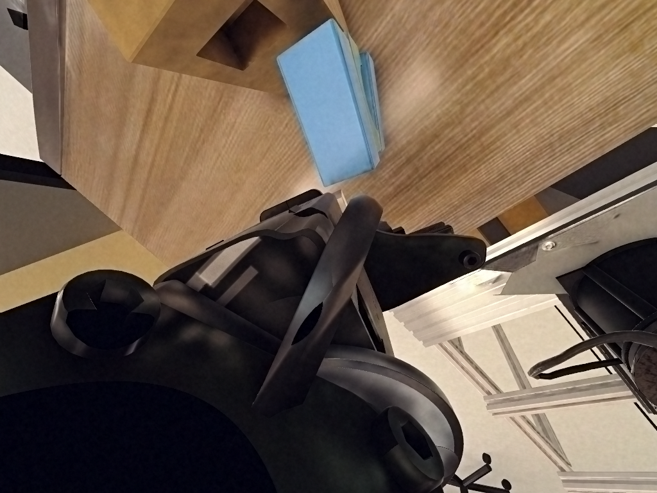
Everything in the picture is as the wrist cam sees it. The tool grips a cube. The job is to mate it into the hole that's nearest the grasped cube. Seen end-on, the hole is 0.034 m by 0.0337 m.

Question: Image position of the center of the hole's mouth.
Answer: [246, 40]

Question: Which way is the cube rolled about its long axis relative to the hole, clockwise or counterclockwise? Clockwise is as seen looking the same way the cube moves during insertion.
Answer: clockwise

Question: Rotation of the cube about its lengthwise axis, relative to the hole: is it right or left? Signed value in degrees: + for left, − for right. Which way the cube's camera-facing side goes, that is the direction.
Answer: -17

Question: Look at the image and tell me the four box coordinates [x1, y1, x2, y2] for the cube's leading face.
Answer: [290, 188, 342, 220]

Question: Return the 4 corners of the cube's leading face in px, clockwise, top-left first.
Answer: [299, 208], [341, 188], [342, 196], [290, 220]

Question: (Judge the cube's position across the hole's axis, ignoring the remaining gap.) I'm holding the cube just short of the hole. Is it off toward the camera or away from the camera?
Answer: It's off toward the camera.

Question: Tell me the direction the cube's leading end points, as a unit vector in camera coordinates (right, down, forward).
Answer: [-0.43, -0.84, -0.33]

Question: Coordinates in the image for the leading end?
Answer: [318, 203]

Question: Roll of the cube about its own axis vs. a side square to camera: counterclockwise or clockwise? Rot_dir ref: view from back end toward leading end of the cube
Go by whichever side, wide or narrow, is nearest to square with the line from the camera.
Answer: counterclockwise

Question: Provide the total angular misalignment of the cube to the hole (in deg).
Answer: 0 deg
